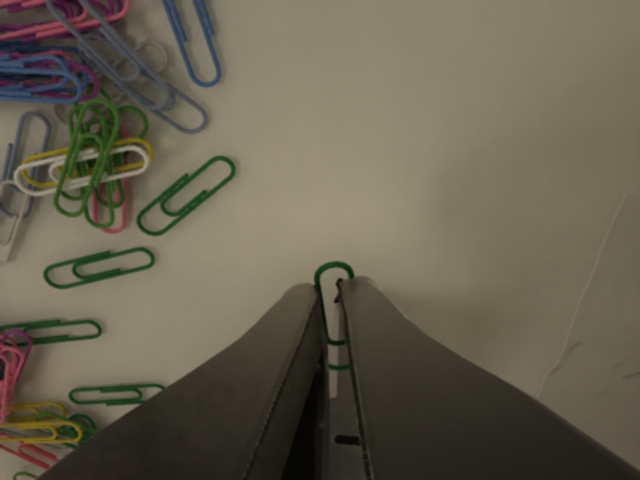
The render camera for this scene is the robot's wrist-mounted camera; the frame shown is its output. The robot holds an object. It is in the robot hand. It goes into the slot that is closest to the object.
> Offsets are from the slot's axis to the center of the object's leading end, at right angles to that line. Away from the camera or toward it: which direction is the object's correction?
Toward the camera.
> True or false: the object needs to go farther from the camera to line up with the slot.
False
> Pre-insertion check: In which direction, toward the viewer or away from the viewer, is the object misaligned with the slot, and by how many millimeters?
Away from the viewer, 6.3 mm
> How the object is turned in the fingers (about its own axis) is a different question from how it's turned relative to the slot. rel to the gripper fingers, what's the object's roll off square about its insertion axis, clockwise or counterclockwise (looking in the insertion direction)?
counterclockwise
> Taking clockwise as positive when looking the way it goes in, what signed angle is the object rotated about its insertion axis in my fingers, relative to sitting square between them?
-6°
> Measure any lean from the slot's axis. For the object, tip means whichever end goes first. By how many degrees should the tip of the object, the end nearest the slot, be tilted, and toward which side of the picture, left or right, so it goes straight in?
11° to the left
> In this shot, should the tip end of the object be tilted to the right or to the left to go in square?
It should be tilted to the left.
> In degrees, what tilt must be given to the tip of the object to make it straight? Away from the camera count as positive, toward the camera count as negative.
-12°
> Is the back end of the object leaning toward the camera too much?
Yes
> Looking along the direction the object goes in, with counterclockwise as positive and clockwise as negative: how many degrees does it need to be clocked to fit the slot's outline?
-8°
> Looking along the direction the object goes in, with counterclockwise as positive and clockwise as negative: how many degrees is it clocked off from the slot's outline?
8°
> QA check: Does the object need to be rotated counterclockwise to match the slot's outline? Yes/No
No
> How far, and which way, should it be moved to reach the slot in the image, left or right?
5.9 mm right
